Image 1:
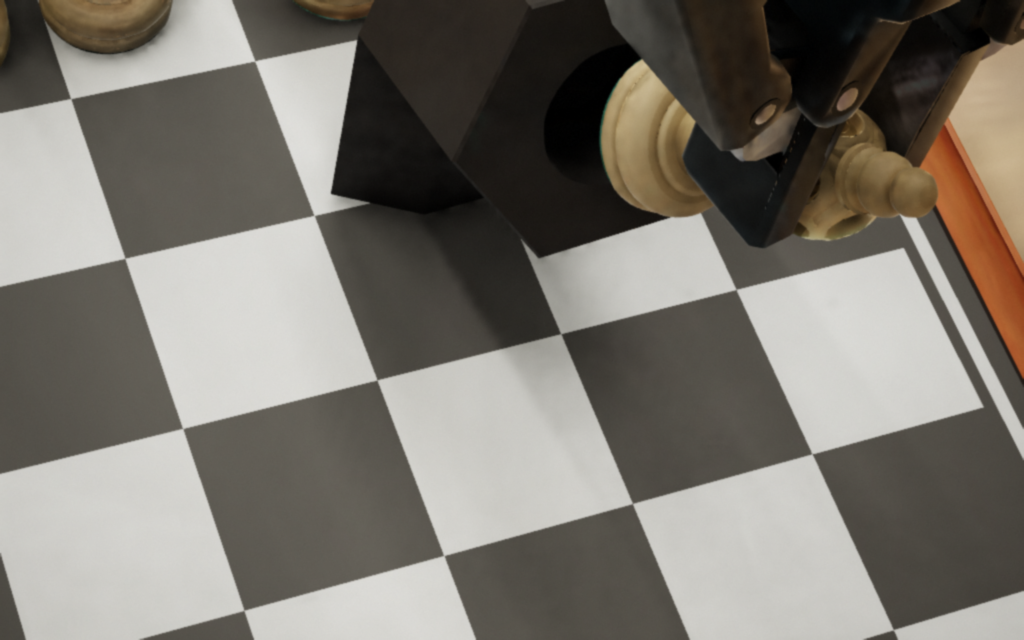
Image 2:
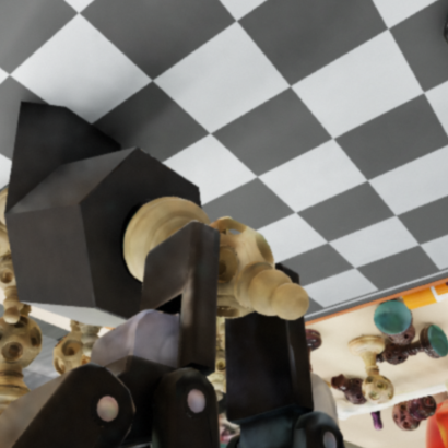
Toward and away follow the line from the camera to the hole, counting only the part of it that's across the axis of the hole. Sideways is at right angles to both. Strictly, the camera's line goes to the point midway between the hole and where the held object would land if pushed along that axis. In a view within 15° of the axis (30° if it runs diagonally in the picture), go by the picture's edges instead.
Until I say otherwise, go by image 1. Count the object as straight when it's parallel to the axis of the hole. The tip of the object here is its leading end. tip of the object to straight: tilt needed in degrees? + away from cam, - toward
-9°
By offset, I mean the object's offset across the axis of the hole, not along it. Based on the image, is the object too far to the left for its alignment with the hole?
No
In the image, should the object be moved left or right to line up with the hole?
Left
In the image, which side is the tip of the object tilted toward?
Left
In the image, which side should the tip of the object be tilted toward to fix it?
Right
